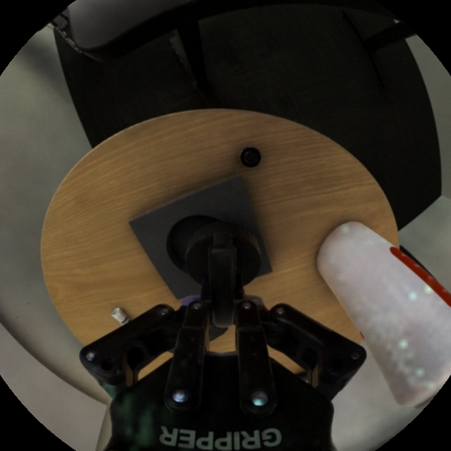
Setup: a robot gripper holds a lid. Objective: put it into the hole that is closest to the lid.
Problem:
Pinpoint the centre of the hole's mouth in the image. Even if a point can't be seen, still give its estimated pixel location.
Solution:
x=200, y=248
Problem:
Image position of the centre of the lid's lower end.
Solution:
x=223, y=251
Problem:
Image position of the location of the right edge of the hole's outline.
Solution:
x=236, y=252
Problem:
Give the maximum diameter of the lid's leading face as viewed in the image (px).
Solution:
70
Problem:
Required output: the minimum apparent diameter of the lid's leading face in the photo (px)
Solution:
56
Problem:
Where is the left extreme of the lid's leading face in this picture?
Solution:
x=187, y=248
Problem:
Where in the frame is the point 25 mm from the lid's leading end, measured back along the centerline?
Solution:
x=223, y=269
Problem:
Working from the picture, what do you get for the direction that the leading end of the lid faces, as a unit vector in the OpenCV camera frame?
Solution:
[-0.01, -0.50, 0.86]
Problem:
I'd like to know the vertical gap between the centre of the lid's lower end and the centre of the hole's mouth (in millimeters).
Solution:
8
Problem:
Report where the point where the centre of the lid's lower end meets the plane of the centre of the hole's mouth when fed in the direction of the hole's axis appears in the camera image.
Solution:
x=223, y=247
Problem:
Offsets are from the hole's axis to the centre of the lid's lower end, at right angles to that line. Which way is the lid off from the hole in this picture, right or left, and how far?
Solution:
Right, 22 mm
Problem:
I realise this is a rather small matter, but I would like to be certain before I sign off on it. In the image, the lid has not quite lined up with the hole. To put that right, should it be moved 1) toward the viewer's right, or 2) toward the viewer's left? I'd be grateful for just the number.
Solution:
2
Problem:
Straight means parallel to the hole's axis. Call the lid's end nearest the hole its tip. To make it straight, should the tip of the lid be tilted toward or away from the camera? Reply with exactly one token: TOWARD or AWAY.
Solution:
AWAY
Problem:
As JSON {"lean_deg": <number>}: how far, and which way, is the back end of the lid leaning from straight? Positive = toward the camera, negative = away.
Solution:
{"lean_deg": -8}
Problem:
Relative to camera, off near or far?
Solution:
Near
